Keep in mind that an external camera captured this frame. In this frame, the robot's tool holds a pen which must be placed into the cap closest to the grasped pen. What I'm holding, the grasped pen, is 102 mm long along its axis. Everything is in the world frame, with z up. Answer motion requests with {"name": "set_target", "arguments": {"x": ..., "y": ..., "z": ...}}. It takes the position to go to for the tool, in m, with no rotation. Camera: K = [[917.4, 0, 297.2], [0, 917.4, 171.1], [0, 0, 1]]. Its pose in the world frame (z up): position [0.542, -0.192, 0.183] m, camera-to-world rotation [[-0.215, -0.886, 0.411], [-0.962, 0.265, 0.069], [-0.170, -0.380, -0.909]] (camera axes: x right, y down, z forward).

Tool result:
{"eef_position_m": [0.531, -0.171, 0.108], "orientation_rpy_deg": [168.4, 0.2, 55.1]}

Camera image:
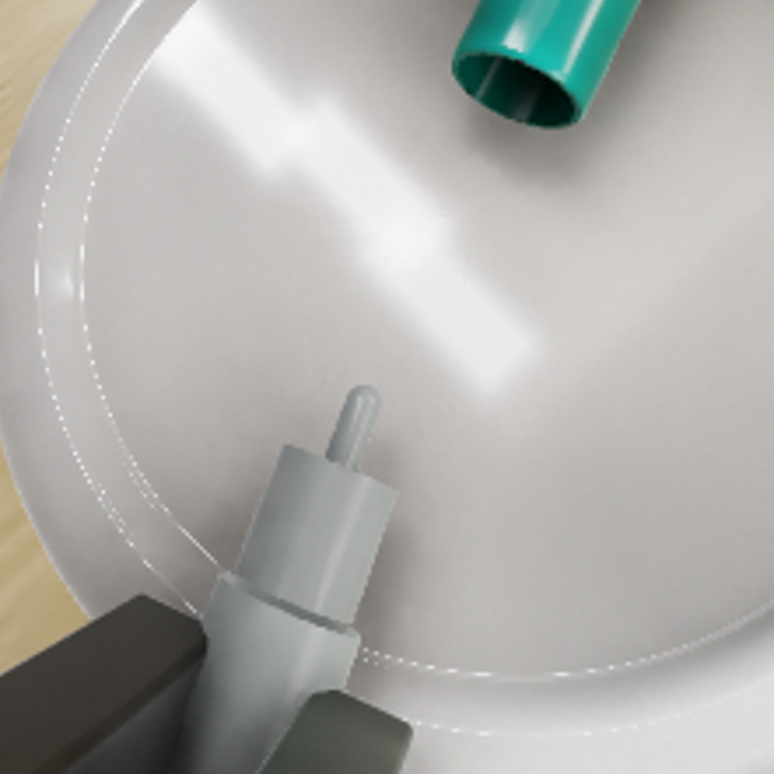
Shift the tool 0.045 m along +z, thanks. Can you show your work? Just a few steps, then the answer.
Now at [0.531, -0.171, 0.108]
Move by [0.000, 0.000, 0.045]
x: 0.531 + 0.000 = 0.531
y: -0.171 + 0.000 = -0.171
z: 0.108 + 0.045 = 0.153
Answer: {"name": "set_target", "arguments": {"x": 0.531, "y": -0.171, "z": 0.153}}
